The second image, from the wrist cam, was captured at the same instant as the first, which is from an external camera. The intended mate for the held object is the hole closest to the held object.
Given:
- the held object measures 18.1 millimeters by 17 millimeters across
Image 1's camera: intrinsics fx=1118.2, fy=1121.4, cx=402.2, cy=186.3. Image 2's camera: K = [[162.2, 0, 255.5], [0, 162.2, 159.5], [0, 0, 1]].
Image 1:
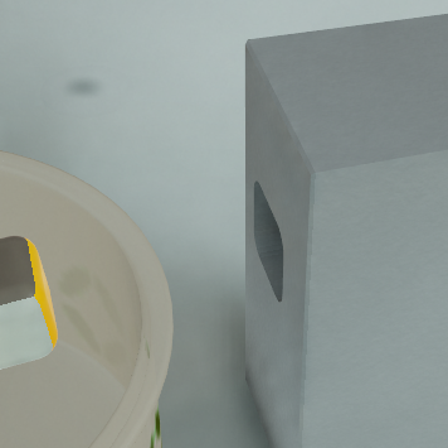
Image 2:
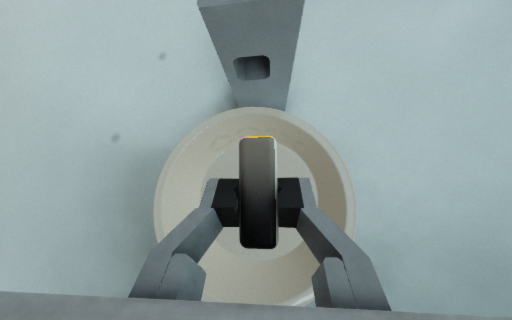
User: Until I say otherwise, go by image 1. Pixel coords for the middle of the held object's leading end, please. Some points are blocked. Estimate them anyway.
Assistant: (47, 291)
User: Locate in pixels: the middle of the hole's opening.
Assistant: (267, 241)
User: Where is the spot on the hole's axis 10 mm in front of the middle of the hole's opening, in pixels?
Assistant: (214, 251)
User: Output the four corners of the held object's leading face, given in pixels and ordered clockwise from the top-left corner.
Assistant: (32, 228), (50, 289), (63, 354), (44, 293)
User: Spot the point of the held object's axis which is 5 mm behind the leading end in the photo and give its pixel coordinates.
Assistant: (17, 298)
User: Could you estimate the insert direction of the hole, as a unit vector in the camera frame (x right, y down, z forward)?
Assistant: [0.93, -0.17, 0.33]
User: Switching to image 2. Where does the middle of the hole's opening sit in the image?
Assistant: (252, 69)
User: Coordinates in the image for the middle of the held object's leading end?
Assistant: (258, 138)
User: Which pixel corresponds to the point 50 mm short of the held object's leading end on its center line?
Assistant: (259, 239)
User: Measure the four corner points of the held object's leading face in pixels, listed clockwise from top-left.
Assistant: (239, 135), (274, 134), (274, 140), (244, 141)
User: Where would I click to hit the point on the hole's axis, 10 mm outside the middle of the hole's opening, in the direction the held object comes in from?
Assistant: (252, 85)
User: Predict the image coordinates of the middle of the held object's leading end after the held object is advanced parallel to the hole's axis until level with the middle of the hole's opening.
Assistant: (256, 68)
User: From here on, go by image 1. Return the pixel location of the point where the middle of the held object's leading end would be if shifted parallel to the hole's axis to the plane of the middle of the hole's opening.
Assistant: (271, 247)
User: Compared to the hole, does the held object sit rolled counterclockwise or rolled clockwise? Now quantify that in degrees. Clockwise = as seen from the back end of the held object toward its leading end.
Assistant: 0 deg
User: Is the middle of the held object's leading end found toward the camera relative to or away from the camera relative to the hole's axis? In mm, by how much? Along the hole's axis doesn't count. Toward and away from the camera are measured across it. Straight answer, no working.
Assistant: Toward, 2.3 mm
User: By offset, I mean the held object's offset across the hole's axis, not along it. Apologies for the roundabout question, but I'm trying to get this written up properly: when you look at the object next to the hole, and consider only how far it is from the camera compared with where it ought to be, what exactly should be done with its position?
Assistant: Move it farther from the camera
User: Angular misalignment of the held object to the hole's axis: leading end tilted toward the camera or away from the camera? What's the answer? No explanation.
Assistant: Toward
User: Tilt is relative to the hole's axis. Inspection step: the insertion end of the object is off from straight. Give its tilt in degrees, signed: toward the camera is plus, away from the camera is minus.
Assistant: 4°
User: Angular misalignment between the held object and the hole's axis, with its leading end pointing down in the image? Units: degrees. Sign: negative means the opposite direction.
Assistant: -3
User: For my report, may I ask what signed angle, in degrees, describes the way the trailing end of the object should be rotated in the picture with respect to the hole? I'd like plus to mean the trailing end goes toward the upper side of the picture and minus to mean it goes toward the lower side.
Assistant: +3°
